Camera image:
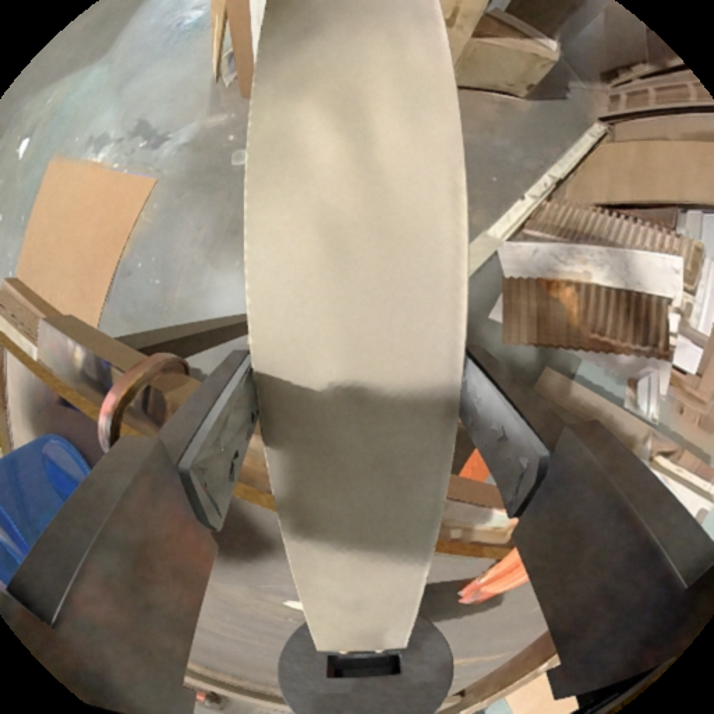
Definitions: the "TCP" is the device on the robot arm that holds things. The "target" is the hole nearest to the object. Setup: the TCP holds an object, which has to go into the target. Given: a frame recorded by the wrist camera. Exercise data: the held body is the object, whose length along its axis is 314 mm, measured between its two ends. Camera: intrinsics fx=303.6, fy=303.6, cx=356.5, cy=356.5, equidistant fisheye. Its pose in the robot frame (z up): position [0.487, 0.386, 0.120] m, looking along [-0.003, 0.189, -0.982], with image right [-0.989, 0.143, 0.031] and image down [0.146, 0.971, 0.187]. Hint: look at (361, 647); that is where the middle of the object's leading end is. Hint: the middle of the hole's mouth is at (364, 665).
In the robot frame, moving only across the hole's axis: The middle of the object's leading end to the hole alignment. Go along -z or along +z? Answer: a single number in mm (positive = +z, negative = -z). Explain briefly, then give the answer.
Move right ≈ -1.1 mm, along [-0.99, 0.05, -0.15]
Move farther from the camera ≈ 5.4 mm, along [0.15, -0.01, -0.99]
z: -1.1 × -0.15 + 5.4 × -0.99 = -5.2 mm
So: -5.2

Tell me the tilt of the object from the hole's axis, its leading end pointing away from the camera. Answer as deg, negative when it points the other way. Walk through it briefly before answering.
Leading end at (361, 647)
50 mm back along its center line: (361, 613)
If it were straight, that would be at (352, 607)
The difference has a component of 7.5 px closer to the camera
At about 1.7 px/mm, that's 7.5 / 1.7 = 4.4 mm
Its back end leans asin(4.4 / 50) = 5° that way, so its leading end points farther from the camera
So: 5

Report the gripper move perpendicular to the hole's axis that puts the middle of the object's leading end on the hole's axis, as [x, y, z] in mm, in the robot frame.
[1.9, -0.1, -5.2]

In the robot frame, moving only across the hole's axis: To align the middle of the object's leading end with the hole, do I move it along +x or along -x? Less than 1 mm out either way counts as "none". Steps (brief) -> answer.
Move right ≈ -1.1 mm, along [-0.99, 0.05, -0.15]
Move farther from the camera ≈ 5.4 mm, along [0.15, -0.01, -0.99]
x: -1.1 × -0.99 + 5.4 × 0.15 = 1.9 mm
So: +x

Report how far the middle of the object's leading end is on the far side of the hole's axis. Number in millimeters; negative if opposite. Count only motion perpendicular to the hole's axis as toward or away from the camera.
-5.4

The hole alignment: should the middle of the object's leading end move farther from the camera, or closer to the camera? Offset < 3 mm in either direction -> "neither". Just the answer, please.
Farther

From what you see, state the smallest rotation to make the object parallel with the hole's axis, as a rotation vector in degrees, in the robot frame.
[4, 0, 4]
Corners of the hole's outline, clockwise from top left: (327, 655), (399, 650), (403, 673), (326, 678)

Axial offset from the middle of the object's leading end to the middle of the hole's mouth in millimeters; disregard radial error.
Can't tell exactly from this far: roughly 34 to 59 mm. A closer look would settle it.
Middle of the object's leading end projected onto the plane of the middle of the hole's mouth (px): (367, 671)
